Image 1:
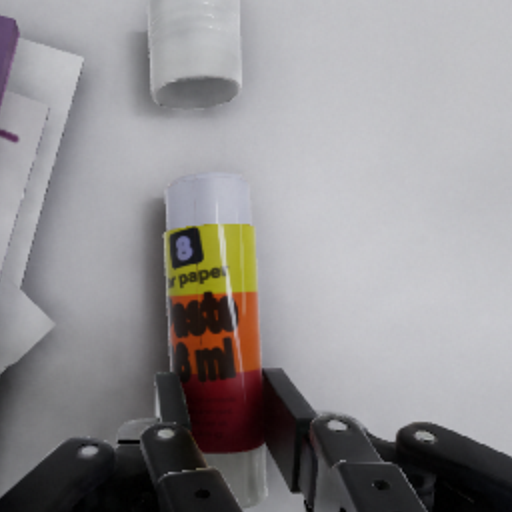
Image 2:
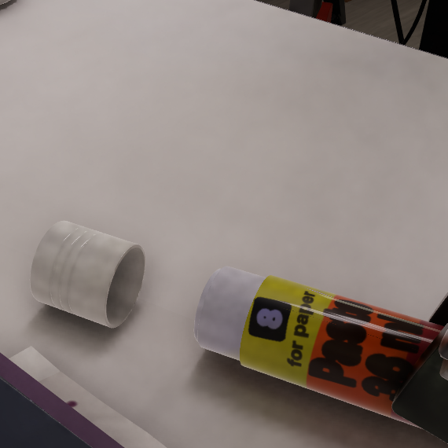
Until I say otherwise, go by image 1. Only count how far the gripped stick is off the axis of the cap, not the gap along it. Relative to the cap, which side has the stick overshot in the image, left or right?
Right
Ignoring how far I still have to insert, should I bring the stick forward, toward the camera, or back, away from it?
I should bring it back.
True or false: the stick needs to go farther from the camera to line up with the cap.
True
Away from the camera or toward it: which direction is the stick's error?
Toward the camera.
